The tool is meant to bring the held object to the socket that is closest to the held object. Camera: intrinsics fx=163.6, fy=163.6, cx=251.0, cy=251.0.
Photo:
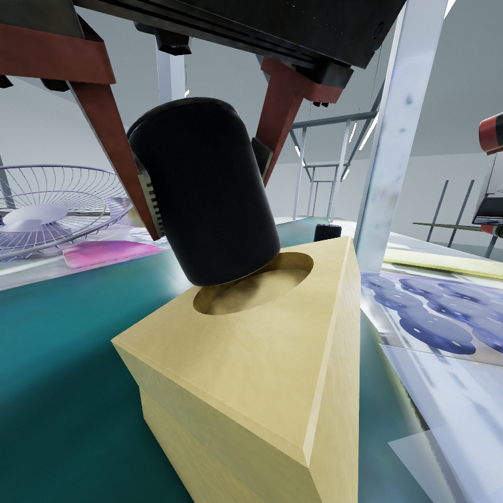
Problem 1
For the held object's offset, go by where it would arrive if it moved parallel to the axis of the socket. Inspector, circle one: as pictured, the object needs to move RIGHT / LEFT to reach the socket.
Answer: Right

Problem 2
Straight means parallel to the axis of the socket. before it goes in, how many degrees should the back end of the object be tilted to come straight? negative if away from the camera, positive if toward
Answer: -4°

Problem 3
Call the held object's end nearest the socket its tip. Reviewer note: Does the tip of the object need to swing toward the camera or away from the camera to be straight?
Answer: The tip needs to swing 4° toward the camera.

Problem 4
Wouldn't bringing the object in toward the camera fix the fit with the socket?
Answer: Yes

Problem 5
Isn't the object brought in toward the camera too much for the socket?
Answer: No
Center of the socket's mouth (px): (251, 275)
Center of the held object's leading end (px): (236, 262)
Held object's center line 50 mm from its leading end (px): (209, 194)
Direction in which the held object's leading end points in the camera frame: [0.33, 0.91, 0.26]
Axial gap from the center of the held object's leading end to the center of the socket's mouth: 5 mm
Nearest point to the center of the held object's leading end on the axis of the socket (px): (248, 268)
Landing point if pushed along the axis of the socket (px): (238, 268)
